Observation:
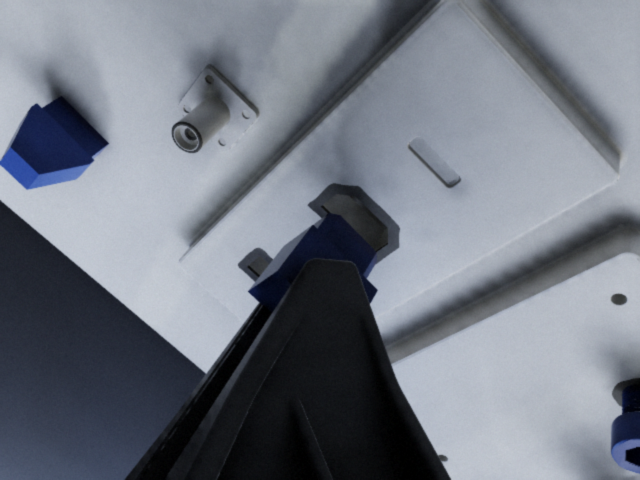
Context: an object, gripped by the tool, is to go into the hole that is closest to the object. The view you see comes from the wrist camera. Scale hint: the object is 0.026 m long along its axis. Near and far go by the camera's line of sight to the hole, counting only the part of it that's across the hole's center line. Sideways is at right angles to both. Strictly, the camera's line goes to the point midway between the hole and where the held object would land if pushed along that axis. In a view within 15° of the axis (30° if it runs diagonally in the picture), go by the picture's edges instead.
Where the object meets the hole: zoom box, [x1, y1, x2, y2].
[270, 150, 440, 320]
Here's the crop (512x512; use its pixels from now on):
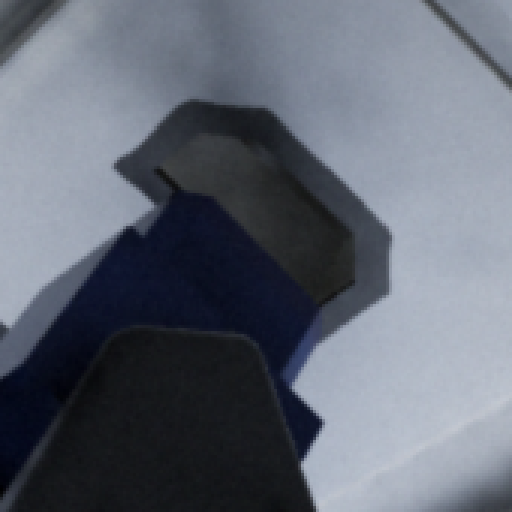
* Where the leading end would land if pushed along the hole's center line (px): (273, 205)

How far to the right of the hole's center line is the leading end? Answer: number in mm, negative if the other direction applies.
0

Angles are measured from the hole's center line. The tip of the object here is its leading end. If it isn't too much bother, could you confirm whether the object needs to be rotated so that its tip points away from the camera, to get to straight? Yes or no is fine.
Yes

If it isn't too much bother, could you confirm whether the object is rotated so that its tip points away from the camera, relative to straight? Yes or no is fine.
No
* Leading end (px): (236, 273)
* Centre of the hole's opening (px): (265, 216)
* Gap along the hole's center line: 10 mm
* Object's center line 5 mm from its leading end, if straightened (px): (215, 310)

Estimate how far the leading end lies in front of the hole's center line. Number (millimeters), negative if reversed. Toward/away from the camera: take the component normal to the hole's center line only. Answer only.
2
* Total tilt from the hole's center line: 5.1 degrees
